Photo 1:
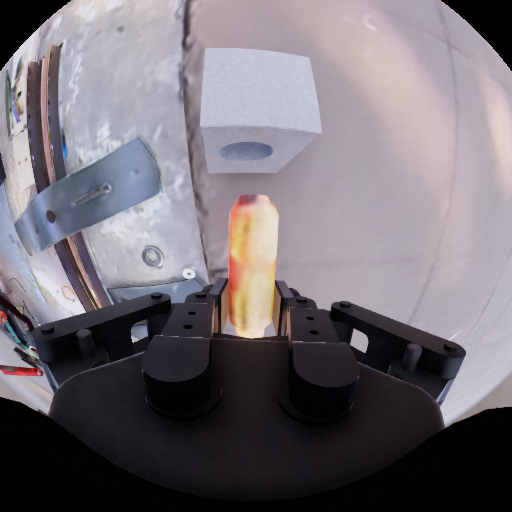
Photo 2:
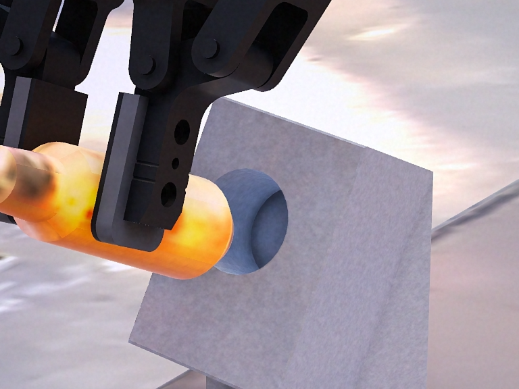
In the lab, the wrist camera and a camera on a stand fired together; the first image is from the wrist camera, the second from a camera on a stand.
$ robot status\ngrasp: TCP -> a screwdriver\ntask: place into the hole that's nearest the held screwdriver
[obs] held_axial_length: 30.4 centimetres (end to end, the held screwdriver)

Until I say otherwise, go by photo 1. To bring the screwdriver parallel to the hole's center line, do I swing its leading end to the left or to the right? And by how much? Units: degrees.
4 deg left

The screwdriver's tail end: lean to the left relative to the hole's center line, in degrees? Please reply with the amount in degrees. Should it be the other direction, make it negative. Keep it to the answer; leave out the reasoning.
+4

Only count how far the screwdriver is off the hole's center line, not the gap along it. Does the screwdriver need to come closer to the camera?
Yes.

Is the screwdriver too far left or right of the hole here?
right

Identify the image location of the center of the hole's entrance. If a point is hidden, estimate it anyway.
[246, 152]

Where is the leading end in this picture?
[254, 196]

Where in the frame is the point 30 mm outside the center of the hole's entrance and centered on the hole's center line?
[247, 204]

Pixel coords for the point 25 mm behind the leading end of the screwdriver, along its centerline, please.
[252, 241]

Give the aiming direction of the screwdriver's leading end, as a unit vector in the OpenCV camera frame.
[0.04, -0.99, -0.12]

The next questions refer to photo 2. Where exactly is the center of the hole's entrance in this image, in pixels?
[241, 221]

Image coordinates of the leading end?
[207, 232]

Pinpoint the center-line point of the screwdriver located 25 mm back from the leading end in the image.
[156, 220]

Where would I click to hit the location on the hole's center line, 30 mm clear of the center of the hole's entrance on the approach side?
[191, 207]

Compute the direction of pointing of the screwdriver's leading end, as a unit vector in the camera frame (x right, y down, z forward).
[0.53, 0.15, 0.84]

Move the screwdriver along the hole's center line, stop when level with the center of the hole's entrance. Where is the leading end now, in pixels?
[248, 242]

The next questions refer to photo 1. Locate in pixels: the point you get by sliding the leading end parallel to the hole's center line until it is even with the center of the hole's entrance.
[253, 155]
